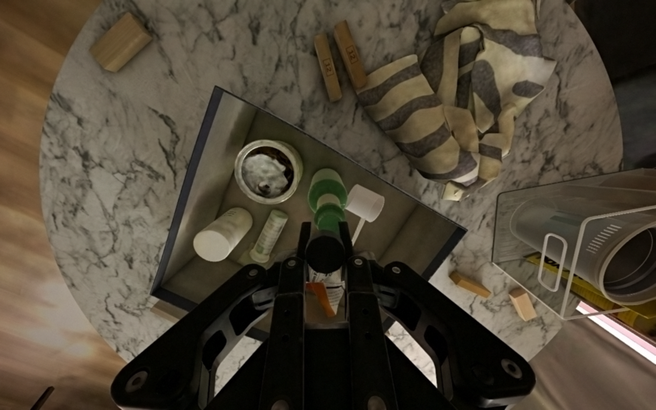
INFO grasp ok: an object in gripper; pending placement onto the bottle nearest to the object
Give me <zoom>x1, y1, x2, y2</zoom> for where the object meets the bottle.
<zoom>270, 180, 370, 280</zoom>
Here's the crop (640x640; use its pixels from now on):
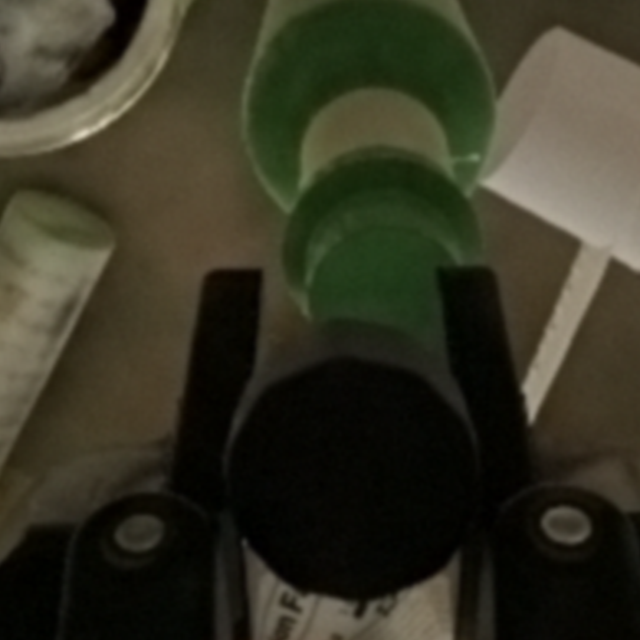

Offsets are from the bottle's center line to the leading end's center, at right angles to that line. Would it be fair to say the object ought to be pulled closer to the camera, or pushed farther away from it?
pushed

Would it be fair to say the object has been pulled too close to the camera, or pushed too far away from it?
pulled

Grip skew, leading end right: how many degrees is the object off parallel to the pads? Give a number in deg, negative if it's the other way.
1

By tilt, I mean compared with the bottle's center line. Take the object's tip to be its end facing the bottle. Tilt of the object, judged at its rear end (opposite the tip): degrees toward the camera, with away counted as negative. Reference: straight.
10°

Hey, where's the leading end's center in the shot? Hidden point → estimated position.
[351, 428]

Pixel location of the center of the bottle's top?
[386, 301]

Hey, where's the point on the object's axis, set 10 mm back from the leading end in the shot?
[351, 466]

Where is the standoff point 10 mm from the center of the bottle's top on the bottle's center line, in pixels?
[389, 335]

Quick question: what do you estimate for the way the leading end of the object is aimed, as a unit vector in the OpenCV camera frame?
[-0.01, -0.13, 0.99]

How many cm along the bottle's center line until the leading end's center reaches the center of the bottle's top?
3.71 cm

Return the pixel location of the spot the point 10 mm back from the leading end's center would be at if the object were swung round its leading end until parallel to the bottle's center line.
[352, 484]

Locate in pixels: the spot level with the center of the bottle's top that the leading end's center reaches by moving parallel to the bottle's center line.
[349, 278]
